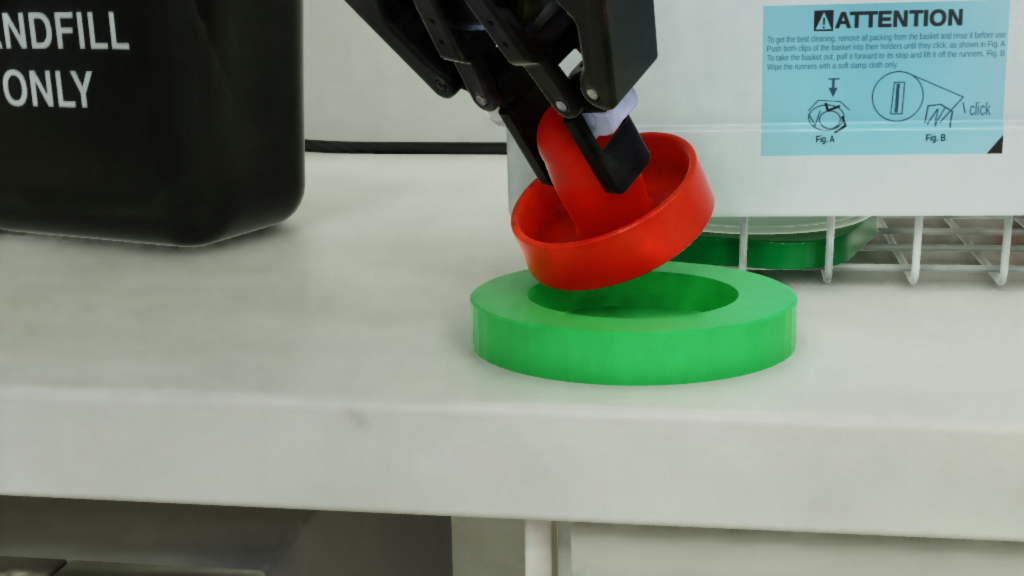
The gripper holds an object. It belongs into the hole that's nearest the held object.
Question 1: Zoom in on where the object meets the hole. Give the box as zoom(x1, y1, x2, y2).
zoom(460, 50, 820, 410)
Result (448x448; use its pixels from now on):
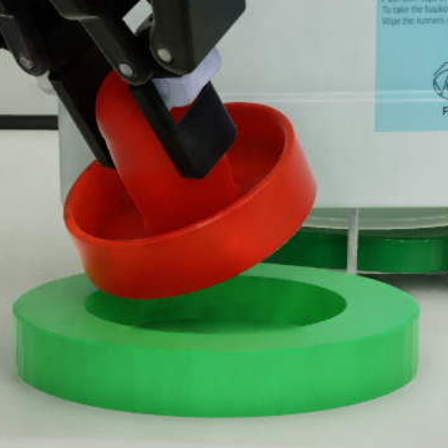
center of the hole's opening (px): (214, 302)
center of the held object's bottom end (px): (200, 225)
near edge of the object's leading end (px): (215, 288)
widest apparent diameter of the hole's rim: 263 px
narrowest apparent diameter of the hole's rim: 59 px
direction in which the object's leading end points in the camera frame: [0.38, 0.78, 0.49]
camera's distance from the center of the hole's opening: 53.4 cm
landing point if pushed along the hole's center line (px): (200, 290)
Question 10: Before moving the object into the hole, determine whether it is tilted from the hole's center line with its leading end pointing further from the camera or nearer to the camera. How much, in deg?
further, 21°
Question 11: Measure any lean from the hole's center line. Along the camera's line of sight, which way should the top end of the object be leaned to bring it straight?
Away from the camera
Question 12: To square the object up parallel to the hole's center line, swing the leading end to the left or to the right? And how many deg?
left, 20°
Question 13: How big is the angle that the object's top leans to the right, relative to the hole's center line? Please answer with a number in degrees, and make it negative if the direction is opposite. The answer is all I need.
-20
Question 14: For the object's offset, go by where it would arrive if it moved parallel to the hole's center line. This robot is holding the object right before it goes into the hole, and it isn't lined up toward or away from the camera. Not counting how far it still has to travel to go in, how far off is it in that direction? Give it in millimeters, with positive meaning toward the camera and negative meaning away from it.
-16.2 mm
